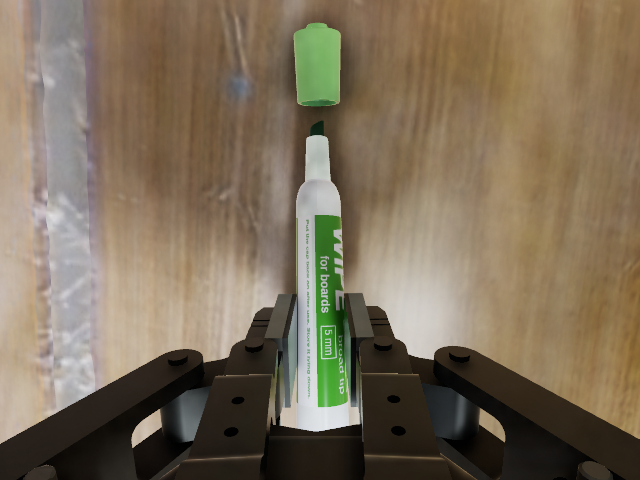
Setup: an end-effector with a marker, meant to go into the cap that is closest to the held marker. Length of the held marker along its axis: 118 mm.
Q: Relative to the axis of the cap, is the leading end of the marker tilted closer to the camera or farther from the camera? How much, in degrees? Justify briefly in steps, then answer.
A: If it were straight, the marker would be seen about 83° from end-on
It's seen about 69° from end-on
Its rear end leans 83 - 69 = 14° closer to the camera, so its leading end points farther from the camera
So: Farther, 14°
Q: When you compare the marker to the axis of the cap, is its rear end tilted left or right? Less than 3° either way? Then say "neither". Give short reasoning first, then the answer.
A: Leading end at (319, 120)
50 mm back along its center line: (321, 256)
If it were straight, that would be at (322, 254)
The difference has a component of 0.6 px left
At about 2.69 px/mm, that's 0.6 / 2.69 = 0.2 mm
Its rear end leans asin(0.2 / 50) = 0° that way
So: neither
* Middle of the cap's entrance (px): (318, 103)
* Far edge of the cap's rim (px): (318, 105)
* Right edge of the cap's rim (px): (336, 102)
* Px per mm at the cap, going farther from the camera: 0.4
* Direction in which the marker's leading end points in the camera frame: [-0.02, -0.99, 0.10]
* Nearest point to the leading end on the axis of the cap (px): (319, 121)
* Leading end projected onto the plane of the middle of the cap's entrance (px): (318, 102)
